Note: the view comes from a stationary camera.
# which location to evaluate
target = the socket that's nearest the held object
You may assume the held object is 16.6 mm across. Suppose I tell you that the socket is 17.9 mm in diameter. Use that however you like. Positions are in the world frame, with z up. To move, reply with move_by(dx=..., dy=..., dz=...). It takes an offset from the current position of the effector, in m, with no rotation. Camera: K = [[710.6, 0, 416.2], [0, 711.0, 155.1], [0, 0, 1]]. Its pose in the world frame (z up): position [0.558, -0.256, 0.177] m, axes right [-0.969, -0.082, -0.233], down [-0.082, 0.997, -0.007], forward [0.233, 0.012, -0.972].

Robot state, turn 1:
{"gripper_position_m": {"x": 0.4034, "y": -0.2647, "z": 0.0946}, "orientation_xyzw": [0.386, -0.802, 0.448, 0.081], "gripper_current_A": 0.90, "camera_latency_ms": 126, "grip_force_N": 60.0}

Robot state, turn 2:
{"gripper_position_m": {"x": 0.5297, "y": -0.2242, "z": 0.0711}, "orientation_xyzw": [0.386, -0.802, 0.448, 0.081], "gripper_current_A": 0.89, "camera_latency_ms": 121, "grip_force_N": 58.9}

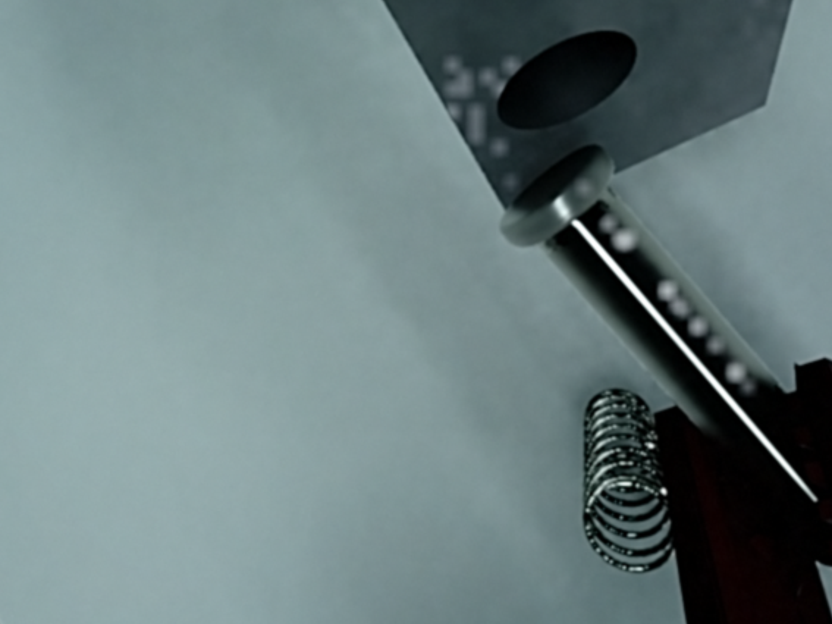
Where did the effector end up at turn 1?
{"x": 0.4034, "y": -0.2647, "z": 0.0946}
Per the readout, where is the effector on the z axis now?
0.0711
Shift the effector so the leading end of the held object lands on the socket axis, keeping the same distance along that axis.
move_by(dx=-0.0053, dy=-0.0067, dz=0.0065)
